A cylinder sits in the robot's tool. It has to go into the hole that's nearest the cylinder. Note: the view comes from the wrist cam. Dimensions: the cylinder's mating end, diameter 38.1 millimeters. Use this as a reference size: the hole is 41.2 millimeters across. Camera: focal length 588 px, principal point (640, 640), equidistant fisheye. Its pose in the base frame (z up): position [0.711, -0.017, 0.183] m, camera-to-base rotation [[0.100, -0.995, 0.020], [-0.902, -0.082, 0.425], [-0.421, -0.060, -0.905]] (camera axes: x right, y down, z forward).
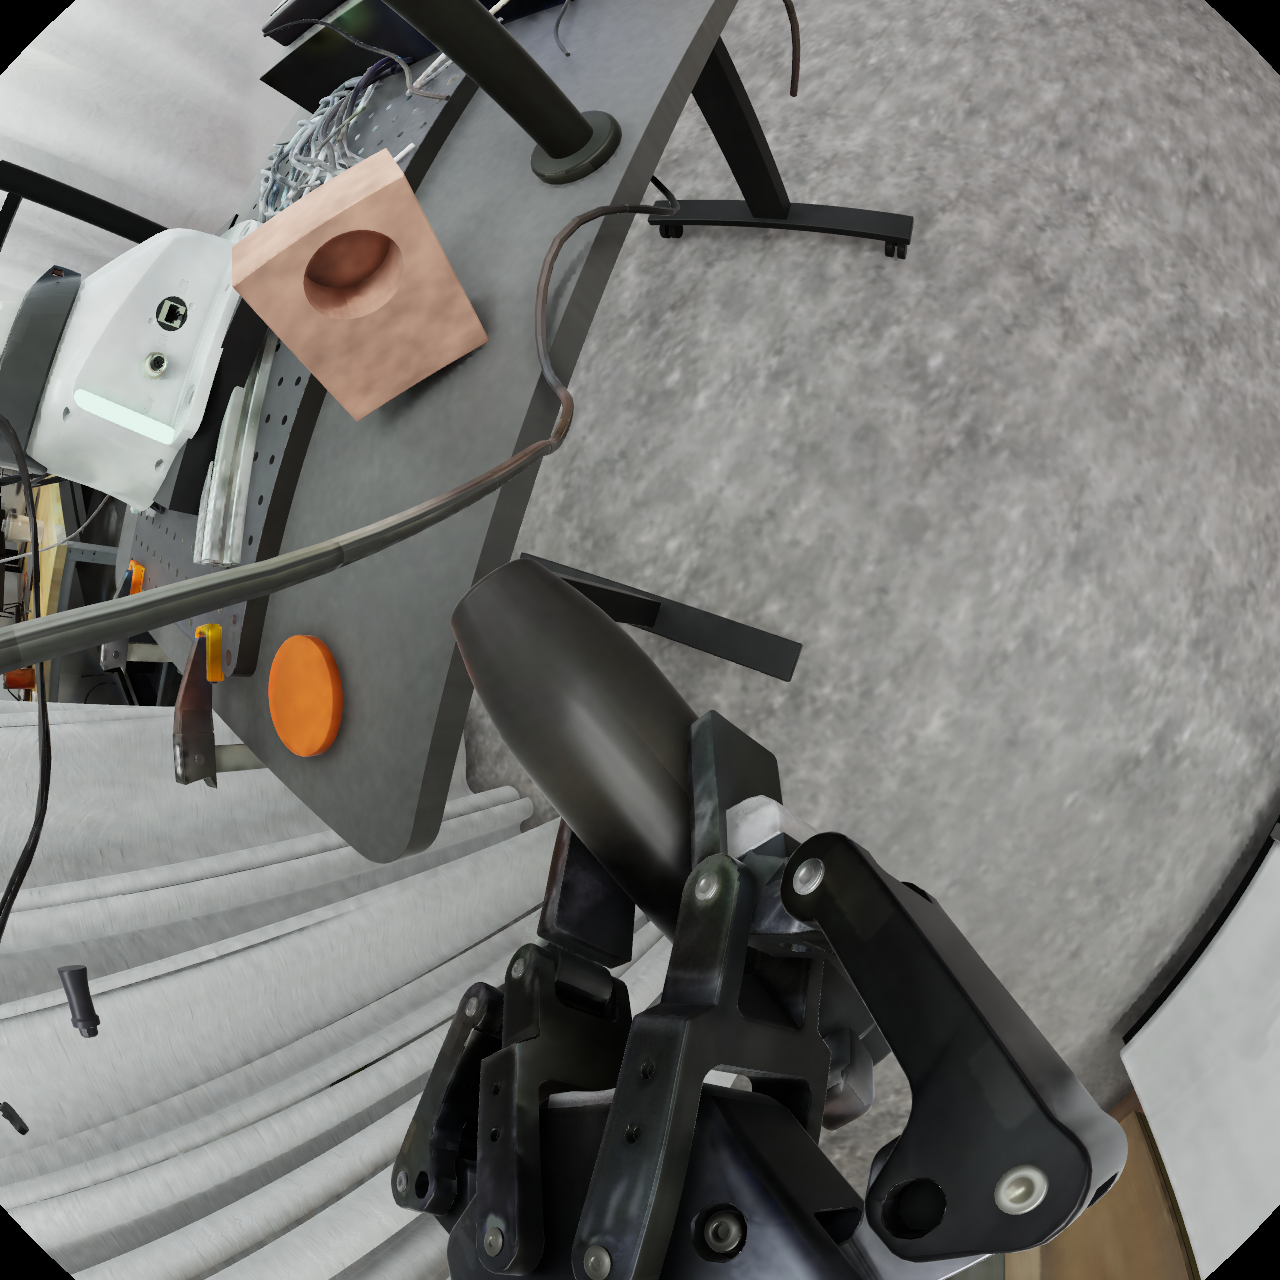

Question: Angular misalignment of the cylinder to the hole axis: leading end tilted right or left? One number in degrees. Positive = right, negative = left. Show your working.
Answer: Leading end at (490, 588)
50 mm back along its center line: (620, 757)
If it were straight, that would be at (584, 779)
The difference has a component of 44.1 px right
At about 4.51 px/mm, that's 44.1 / 4.51 = 9.8 mm
Its back end leans asin(9.8 / 50) = 11° that way, so its leading end points left
Answer: -11

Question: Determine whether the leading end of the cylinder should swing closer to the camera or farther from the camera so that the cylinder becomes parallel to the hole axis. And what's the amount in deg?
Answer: farther, 10°

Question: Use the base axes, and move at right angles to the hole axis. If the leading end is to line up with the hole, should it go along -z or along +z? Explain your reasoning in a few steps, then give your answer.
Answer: Move right ≈ -1.8 mm, along [0.52, -0.67, -0.52]
Move farther from the camera ≈ -0.7 mm, along [-0.32, 0.41, -0.85]
z: -1.8 × -0.52 + -0.7 × -0.85 = 1.5 mm
Answer: +z

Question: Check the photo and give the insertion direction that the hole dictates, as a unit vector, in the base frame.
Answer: [0.79, 0.61, 0.00]

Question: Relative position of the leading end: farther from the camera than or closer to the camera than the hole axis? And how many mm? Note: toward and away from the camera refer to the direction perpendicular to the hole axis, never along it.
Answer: farther, 0.7 mm

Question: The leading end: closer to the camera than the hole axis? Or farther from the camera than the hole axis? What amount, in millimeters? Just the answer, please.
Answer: farther, 0.7 mm

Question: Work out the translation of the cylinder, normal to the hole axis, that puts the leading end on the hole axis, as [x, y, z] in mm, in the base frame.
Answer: [-0.7, 0.9, 1.5]
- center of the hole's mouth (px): (354, 276)
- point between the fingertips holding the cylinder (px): (661, 784)
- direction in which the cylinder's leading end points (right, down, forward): [-0.62, -0.78, 0.06]
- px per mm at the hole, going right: 2.6
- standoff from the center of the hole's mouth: 153.0 mm
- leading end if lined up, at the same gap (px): (482, 590)
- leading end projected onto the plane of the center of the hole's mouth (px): (359, 275)
